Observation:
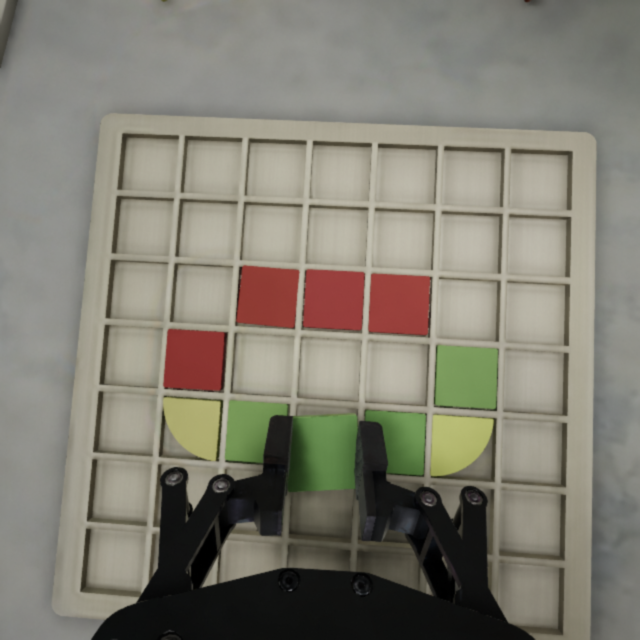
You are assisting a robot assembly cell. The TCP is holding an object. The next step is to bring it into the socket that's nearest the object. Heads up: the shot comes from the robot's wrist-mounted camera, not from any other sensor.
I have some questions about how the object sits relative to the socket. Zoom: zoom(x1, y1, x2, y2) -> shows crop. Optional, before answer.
zoom(230, 370, 380, 520)
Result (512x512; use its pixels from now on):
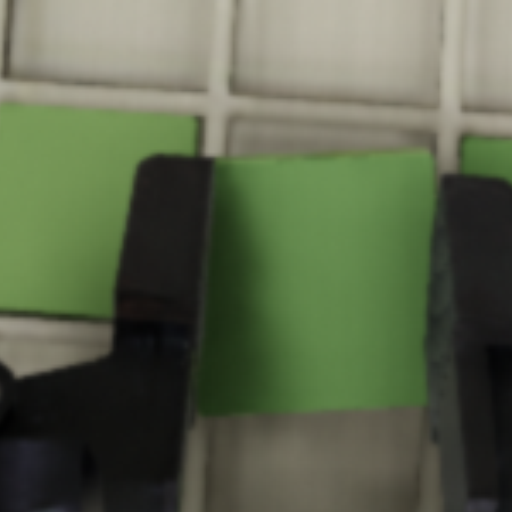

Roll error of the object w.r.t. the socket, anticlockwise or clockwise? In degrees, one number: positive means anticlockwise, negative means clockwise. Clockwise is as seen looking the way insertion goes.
6

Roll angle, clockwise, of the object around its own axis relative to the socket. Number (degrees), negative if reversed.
-6

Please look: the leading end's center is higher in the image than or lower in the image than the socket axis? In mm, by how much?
Higher, 1.5 mm

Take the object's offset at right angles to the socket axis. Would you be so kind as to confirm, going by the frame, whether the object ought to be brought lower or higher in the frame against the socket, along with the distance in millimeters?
Lower, 1.5 mm

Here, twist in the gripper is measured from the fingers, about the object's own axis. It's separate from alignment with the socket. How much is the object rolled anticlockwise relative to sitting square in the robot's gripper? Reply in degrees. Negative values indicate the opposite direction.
6

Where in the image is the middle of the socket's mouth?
(326, 232)

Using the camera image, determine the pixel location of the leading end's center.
(315, 274)

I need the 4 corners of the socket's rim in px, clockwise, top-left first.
(226, 117), (438, 131), (427, 348), (213, 333)

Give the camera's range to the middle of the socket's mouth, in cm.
17.4 cm

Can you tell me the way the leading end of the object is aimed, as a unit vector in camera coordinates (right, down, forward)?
[-0.03, 0.07, 1.00]

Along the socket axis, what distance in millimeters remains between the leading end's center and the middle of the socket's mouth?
Can't tell exactly when looking along the axis: about 11 to 30 mm. A side view would settle it.

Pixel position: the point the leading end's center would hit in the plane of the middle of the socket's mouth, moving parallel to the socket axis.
(321, 219)

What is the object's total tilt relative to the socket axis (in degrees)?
4°
